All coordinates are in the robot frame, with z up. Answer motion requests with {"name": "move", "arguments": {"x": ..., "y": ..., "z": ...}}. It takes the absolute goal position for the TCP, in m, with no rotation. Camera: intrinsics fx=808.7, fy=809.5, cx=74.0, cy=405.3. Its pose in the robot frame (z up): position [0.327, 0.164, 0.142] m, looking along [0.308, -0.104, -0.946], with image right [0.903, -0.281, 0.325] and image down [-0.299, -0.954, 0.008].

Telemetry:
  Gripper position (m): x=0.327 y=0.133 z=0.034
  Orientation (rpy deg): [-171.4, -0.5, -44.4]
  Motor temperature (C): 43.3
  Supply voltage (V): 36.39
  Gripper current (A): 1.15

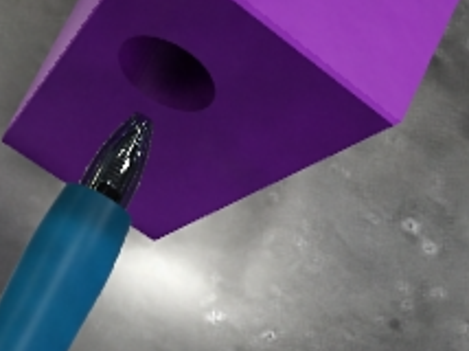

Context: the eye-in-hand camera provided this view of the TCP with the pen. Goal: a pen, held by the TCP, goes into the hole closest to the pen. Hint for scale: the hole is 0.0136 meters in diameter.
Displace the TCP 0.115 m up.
{"name": "move", "arguments": {"x": 0.327, "y": 0.133, "z": 0.149}}
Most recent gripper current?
1.15 A
